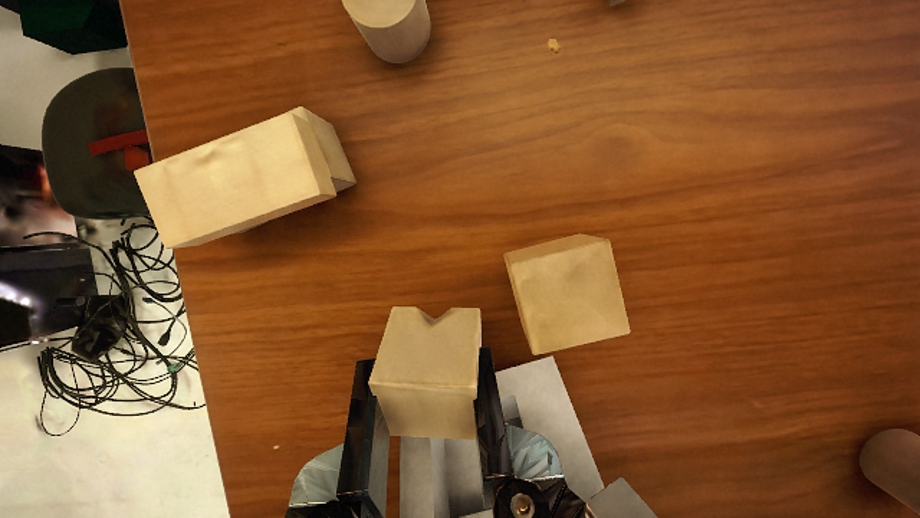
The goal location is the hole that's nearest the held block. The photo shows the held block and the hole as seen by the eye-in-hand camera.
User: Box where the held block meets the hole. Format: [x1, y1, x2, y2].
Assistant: [340, 268, 590, 518]
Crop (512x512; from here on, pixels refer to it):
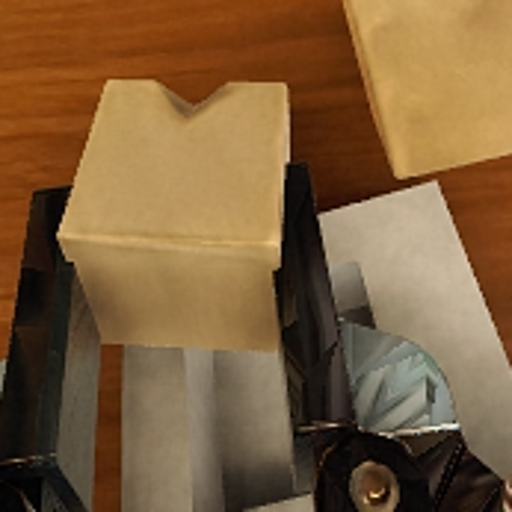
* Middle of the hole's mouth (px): [283, 378]
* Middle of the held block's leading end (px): [201, 263]
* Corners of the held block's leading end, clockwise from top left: [133, 188], [291, 193], [285, 355], [95, 345]
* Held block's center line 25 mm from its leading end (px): [185, 170]
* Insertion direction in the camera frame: [0.29, 0.74, 0.61]
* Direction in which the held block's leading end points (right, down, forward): [0.06, 0.79, 0.61]
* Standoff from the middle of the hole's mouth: 20.9 mm
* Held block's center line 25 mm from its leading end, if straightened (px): [145, 178]
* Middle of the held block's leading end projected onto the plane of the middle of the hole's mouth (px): [238, 319]
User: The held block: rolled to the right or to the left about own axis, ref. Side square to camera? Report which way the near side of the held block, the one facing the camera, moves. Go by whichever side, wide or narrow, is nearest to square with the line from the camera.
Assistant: Left
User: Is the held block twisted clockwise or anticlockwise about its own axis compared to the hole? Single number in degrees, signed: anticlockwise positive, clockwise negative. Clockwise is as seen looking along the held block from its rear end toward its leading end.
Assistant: -12
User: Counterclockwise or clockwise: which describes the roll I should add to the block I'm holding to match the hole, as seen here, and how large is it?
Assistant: Counterclockwise, 12°.
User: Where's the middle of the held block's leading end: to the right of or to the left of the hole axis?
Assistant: Left
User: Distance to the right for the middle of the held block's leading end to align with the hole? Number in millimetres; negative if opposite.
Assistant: +8.2
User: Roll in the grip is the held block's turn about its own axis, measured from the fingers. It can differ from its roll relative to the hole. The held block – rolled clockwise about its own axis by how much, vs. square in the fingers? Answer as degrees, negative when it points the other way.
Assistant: +10
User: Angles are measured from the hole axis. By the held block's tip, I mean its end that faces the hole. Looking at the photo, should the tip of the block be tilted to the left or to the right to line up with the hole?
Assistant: To the right.
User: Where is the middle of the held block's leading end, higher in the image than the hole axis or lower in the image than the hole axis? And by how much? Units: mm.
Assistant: Higher, 11.5 mm
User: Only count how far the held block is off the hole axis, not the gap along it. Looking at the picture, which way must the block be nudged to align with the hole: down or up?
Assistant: Down
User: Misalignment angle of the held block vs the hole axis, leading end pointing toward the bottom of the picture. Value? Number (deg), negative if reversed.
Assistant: +2
